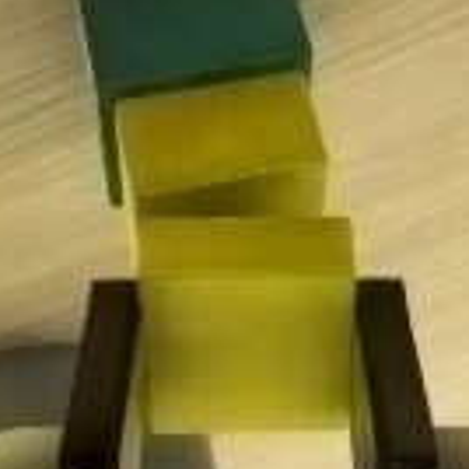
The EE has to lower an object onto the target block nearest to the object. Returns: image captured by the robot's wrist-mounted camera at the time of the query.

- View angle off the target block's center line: 62.2 degrees
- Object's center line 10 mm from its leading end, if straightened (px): (264, 363)
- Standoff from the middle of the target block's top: 1.22 cm
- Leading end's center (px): (248, 297)
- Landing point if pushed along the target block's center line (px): (230, 221)
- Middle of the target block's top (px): (232, 238)
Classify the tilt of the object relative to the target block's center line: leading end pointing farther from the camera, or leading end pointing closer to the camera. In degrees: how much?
18.4 degrees farther
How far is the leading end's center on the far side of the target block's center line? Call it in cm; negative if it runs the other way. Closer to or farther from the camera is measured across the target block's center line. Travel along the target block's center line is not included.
-0.50
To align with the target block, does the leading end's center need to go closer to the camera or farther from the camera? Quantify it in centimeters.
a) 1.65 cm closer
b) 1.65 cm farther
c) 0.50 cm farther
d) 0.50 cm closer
c
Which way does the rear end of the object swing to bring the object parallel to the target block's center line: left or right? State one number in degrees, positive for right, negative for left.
10.1
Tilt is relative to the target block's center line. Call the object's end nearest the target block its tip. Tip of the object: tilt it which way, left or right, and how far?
10.1° to the left
